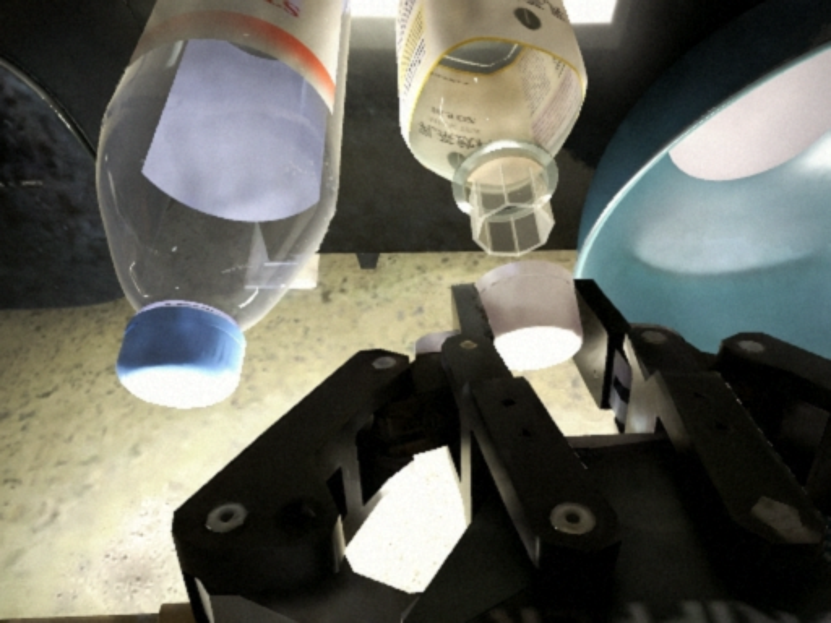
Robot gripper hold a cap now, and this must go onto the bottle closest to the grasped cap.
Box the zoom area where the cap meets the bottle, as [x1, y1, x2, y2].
[380, 130, 630, 380]
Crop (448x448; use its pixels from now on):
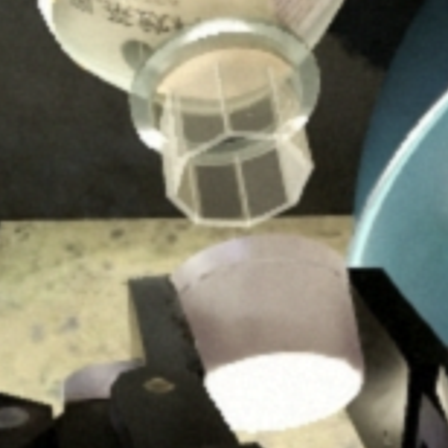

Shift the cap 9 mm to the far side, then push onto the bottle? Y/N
No. That move goes the wrong way. Tilt the cap's tail end 4° to the near side, pivoting on its leading end. Move the cap 9 mm to the near side. Then slide it straight on.

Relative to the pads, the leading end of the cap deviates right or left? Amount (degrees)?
0°
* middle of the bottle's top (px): [238, 181]
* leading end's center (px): [254, 285]
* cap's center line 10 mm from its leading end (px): [263, 339]
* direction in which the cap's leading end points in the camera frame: [-0.04, -0.86, 0.51]
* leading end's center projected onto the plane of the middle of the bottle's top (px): [242, 215]
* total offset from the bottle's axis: 9 mm
